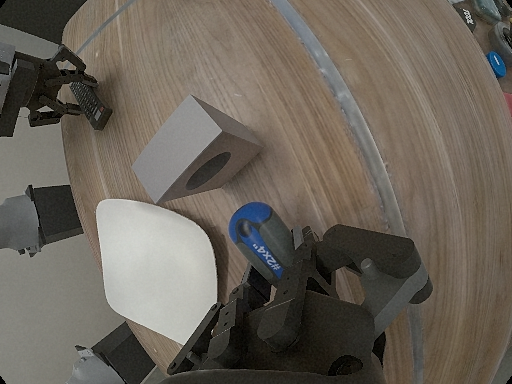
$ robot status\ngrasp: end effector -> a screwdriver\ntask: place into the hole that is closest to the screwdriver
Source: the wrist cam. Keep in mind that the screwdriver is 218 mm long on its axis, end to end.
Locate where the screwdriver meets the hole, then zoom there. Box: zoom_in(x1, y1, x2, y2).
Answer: zoom_in(130, 120, 320, 310)
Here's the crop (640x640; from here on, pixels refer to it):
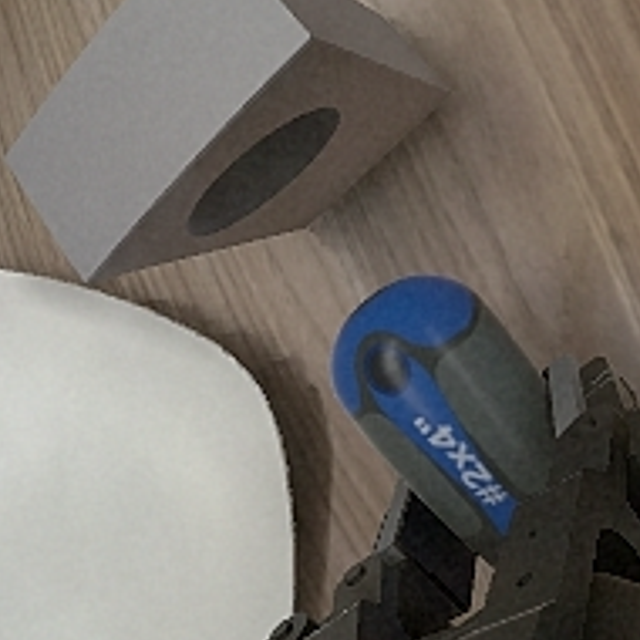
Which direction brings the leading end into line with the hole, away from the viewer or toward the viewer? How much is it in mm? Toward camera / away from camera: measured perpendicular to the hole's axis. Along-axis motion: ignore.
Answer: Can't tell exactly from this view: probably between 4 mm toward and 8 mm away. I'd look again from closer, or from another side.
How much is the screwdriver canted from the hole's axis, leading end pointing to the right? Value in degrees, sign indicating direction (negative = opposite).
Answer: +1
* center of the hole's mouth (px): (264, 174)
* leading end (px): (368, 297)
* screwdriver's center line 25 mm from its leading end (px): (441, 390)
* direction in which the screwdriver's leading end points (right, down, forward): [-0.62, -0.77, 0.11]
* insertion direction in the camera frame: [-0.64, -0.76, 0.07]
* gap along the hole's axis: 36 mm
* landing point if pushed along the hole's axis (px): (264, 170)
